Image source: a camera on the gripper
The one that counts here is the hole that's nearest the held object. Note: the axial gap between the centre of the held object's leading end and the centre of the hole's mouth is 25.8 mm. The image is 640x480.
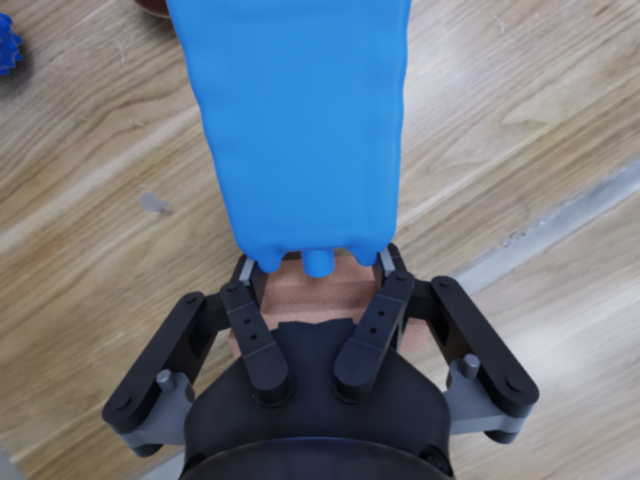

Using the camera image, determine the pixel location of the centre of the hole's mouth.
(322, 296)
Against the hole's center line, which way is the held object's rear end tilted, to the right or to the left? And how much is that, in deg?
left, 1°
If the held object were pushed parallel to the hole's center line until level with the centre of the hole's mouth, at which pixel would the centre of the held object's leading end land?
(321, 298)
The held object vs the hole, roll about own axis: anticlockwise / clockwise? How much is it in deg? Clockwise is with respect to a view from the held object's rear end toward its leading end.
clockwise, 2°
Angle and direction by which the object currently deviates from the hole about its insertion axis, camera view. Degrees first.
2° clockwise
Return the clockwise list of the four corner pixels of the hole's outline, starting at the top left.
(264, 287), (378, 279), (386, 306), (259, 315)
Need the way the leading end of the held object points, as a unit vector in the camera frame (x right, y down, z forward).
[0.08, 0.84, 0.53]
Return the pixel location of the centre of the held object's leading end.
(319, 268)
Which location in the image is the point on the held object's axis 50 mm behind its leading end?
(311, 192)
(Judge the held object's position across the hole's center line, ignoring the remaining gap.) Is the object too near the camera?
Yes
